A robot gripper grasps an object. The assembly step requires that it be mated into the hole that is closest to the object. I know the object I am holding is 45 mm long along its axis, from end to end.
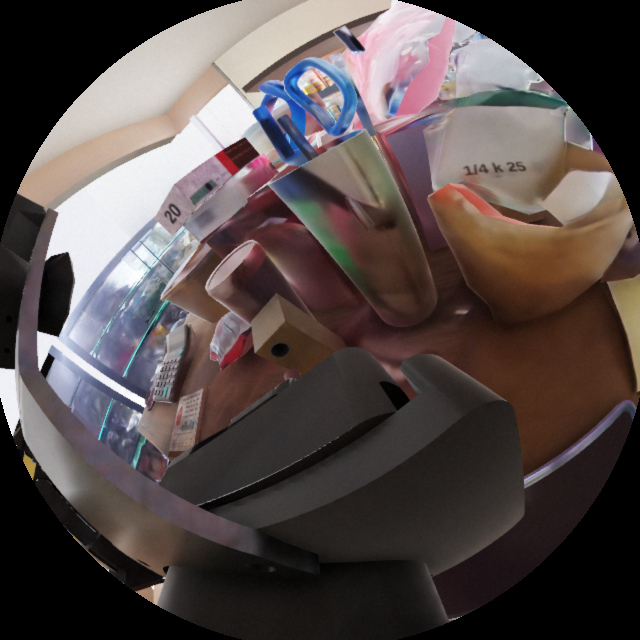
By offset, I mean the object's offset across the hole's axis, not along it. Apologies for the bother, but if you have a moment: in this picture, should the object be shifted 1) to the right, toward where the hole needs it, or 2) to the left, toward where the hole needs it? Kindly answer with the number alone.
2

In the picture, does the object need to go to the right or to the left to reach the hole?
It needs to go to the left.

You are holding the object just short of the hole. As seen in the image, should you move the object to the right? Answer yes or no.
No

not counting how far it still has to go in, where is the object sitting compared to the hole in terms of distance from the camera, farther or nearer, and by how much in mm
farther, 7.3 mm

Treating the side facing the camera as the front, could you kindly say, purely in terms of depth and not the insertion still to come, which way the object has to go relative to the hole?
Toward the front

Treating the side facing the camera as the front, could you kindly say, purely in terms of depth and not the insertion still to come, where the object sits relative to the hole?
Behind it
